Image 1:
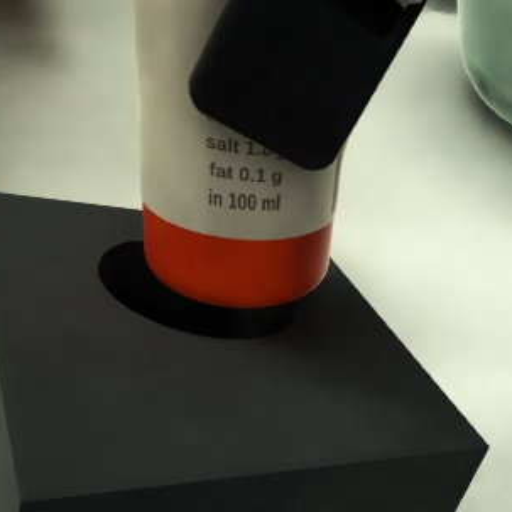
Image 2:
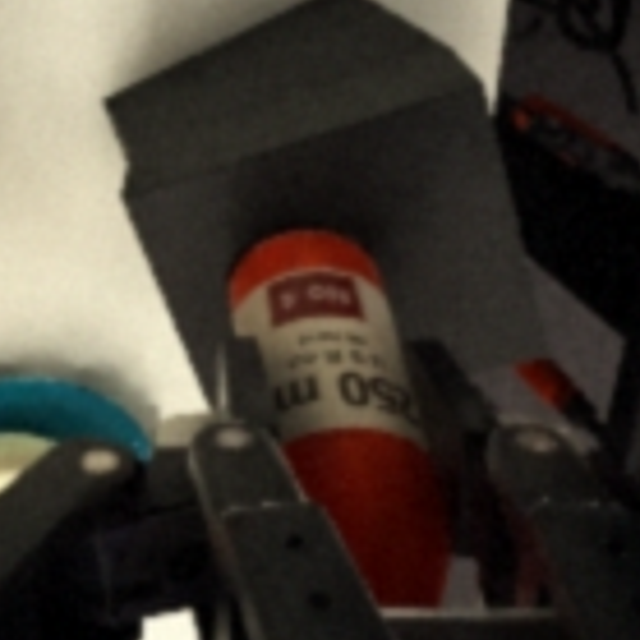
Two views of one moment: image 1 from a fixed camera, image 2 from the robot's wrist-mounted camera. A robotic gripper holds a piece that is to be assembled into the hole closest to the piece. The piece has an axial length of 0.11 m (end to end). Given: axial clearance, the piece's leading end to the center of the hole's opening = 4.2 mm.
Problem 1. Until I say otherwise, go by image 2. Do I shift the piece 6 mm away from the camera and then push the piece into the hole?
Not yet. Swing the piece's tail end 12° toward the camera, pivoting on its leading end. Then make that move, and push it straight in.
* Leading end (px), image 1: [239, 269]
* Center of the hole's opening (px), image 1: [203, 284]
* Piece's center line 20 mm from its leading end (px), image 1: [243, 169]
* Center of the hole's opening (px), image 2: [302, 293]
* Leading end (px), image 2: [301, 281]
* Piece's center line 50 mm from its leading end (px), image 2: [339, 475]
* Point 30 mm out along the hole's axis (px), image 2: [318, 373]
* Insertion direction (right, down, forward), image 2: [0.03, -0.38, 0.93]
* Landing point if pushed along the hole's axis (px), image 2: [299, 272]
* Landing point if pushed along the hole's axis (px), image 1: [233, 288]
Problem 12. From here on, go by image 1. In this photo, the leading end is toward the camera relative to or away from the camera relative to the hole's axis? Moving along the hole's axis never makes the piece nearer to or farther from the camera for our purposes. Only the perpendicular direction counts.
Away
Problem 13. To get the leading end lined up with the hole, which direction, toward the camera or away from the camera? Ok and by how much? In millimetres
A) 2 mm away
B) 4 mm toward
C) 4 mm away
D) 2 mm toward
D
